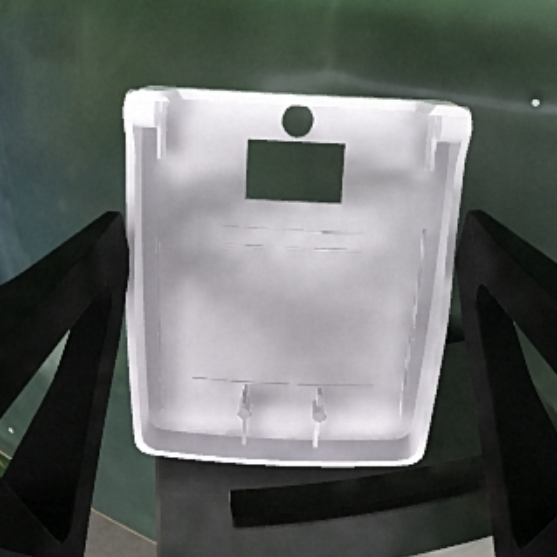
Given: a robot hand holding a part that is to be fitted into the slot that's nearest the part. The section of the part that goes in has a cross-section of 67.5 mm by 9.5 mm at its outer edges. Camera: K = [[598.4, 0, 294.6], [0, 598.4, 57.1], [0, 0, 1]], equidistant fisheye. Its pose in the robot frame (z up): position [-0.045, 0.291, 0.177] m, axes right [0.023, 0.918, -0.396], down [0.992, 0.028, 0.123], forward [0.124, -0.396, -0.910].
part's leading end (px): (279, 453)
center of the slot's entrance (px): (380, 492)
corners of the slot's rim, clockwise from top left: (228, 490), (499, 449), (520, 479), (233, 528)
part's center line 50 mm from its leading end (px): (289, 272)
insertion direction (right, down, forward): [-0.06, 0.99, 0.16]
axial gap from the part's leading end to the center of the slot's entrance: 5 mm
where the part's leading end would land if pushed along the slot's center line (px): (278, 466)
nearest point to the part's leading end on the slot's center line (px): (383, 479)
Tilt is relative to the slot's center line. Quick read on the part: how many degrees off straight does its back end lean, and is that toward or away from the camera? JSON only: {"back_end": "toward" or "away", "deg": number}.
{"back_end": "away", "deg": 6}
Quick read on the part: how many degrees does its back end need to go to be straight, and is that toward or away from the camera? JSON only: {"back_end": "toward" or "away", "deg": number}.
{"back_end": "toward", "deg": 6}
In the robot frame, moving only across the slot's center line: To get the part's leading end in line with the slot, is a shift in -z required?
yes
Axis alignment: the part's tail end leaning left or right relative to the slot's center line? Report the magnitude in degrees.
left, 1°
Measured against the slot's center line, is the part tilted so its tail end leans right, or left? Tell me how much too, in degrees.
left, 1°
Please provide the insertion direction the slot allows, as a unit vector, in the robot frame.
[1.00, -0.09, 0.00]
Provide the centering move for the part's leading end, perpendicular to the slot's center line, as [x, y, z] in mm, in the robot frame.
[2.2, 25.3, -1.8]
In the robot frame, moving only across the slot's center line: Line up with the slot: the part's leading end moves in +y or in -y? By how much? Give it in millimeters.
+y, 25 mm
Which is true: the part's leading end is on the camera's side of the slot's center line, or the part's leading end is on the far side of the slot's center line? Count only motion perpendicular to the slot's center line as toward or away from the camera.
far side
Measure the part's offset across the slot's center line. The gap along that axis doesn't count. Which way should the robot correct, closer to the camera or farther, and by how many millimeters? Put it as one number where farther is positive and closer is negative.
-5 mm
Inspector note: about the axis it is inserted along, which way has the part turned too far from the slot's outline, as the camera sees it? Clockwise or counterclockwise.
clockwise
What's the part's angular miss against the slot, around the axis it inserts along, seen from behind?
10 degrees clockwise
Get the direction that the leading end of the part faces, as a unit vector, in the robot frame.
[0.99, -0.04, 0.09]
